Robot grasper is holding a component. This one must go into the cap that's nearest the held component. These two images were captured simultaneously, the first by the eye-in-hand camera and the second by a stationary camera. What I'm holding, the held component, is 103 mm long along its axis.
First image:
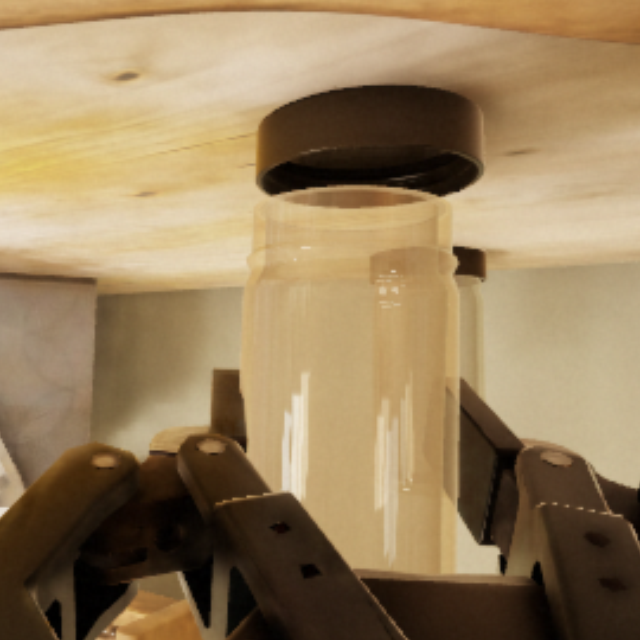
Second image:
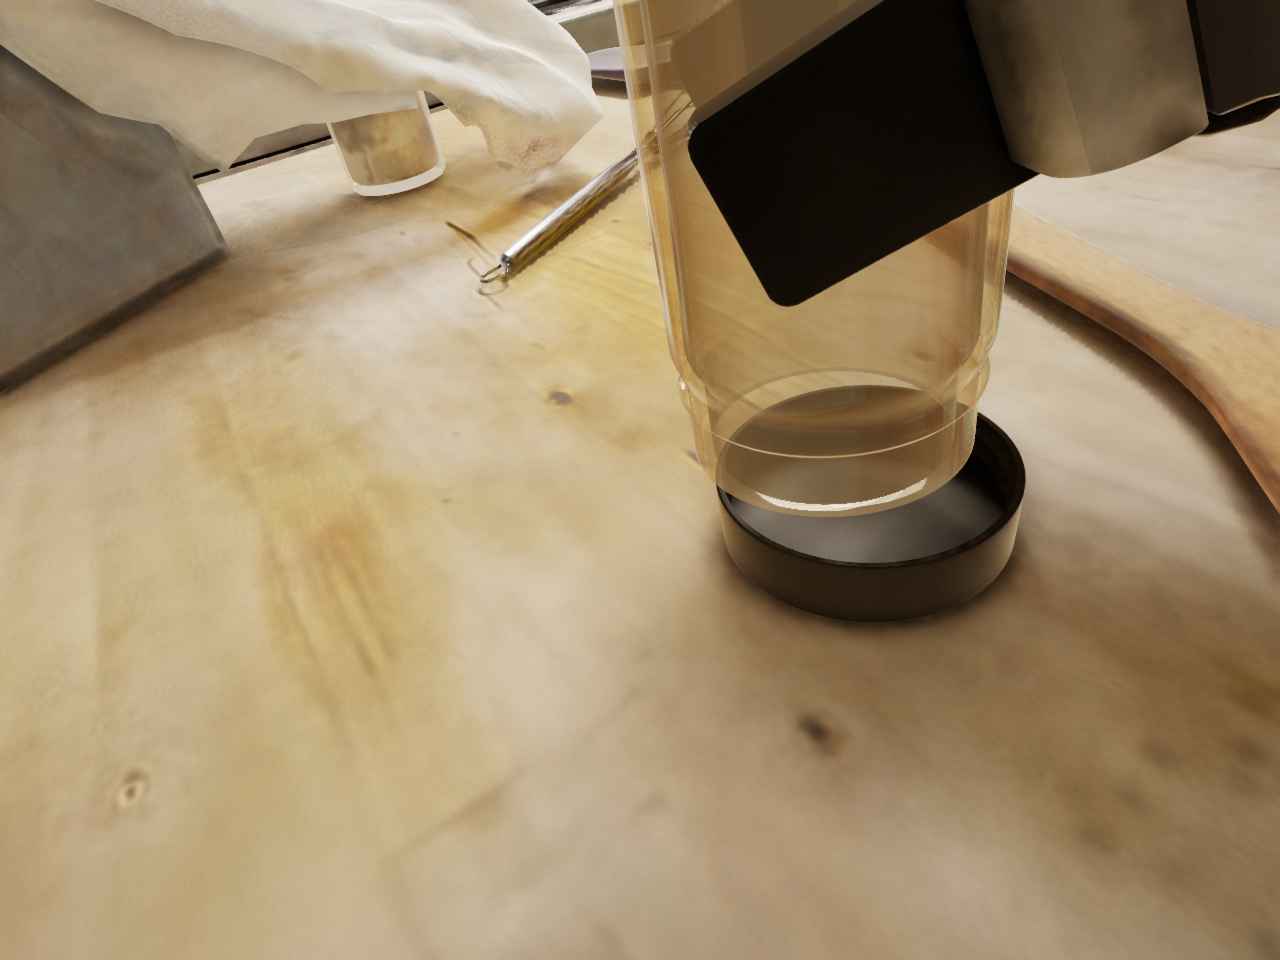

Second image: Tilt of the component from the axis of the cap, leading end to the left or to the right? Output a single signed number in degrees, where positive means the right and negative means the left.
0.3

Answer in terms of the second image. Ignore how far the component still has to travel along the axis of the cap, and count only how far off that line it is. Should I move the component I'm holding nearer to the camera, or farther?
I should move it nearer.

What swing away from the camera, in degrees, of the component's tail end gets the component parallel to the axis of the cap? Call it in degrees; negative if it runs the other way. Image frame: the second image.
-1.4

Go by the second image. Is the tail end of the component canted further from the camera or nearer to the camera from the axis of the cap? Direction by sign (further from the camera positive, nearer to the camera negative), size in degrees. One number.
1.4

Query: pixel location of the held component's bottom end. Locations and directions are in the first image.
(349, 212)

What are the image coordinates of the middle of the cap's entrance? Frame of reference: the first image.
(365, 181)

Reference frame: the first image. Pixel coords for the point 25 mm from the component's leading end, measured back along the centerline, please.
(346, 319)

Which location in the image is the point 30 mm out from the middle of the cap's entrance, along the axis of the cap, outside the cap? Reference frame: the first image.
(365, 314)

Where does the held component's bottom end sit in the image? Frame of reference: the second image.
(828, 430)

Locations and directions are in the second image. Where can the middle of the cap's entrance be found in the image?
(862, 463)

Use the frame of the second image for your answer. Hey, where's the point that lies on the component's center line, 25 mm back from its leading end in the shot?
(824, 289)

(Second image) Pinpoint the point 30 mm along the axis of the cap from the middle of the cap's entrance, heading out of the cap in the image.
(864, 298)

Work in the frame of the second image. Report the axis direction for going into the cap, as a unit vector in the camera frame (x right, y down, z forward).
[0.17, 0.78, 0.61]

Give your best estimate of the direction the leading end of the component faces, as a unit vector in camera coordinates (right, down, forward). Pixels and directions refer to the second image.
[0.17, 0.79, 0.59]

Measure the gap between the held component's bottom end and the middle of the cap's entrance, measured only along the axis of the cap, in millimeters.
6

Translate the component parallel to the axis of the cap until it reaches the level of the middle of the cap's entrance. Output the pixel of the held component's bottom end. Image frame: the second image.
(829, 458)

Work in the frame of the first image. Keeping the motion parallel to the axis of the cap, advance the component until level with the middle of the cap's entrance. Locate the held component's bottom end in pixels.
(349, 187)

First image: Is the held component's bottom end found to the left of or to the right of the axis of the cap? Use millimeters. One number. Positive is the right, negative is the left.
-3

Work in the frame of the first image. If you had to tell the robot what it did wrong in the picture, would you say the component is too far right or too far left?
I'd say it's too far left.
